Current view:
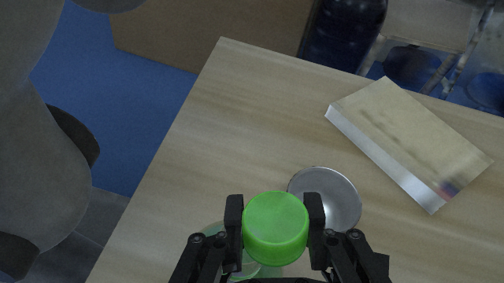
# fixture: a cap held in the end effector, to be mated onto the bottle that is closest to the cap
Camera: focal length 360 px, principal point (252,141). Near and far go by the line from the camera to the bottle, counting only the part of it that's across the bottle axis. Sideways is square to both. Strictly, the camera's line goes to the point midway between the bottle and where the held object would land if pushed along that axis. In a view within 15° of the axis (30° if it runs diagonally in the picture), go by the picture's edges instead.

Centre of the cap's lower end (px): (274,237)
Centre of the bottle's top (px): (243,240)
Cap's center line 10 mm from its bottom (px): (274,225)
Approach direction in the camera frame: [-0.14, 0.59, 0.80]
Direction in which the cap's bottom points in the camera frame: [0.06, 0.71, 0.70]
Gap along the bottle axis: 6.7 mm
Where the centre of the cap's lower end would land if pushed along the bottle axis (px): (272,242)
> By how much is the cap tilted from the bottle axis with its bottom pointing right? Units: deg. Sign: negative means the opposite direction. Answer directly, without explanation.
14
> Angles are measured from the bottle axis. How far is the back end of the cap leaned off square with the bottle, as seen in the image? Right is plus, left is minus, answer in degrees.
-14°
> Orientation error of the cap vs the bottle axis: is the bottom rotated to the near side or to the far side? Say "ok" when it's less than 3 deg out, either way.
Near side
